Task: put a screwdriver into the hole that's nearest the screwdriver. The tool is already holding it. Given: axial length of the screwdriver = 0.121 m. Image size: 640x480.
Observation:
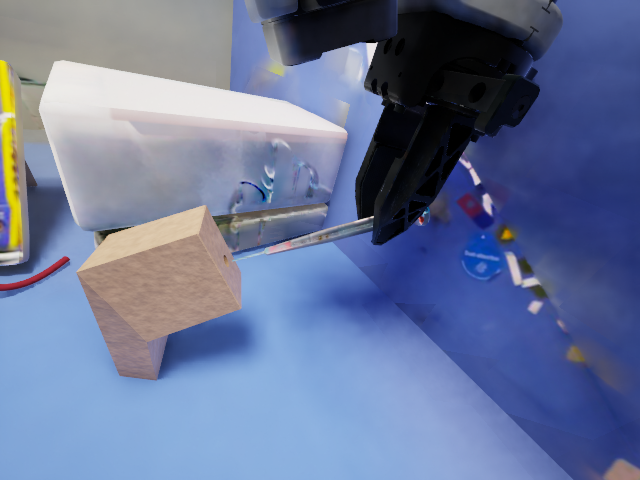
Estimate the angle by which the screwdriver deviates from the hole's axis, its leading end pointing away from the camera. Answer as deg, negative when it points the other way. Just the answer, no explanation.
-4
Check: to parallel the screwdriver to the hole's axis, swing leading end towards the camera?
no
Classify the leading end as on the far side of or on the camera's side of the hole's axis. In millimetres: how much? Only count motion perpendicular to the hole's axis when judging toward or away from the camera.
far side, 10.1 mm
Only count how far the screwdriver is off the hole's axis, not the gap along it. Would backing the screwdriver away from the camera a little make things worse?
Yes
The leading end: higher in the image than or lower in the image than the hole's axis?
lower
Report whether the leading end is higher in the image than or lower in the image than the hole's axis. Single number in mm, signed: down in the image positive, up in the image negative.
+1.1
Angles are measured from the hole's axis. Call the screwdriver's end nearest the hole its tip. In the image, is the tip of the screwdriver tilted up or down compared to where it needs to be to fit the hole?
up
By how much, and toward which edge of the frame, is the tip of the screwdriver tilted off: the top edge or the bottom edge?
4° toward the top edge
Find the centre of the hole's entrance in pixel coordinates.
[226, 260]
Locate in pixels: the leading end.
[232, 260]
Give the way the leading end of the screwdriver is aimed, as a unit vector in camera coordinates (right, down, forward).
[-0.95, 0.26, -0.17]
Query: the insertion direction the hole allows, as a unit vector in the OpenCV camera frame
[-0.94, 0.32, -0.10]
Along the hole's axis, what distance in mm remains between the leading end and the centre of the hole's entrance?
0.8 mm
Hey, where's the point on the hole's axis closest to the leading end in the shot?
[227, 260]
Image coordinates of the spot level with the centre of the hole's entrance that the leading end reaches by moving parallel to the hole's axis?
[231, 261]
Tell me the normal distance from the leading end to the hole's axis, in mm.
10.2 mm
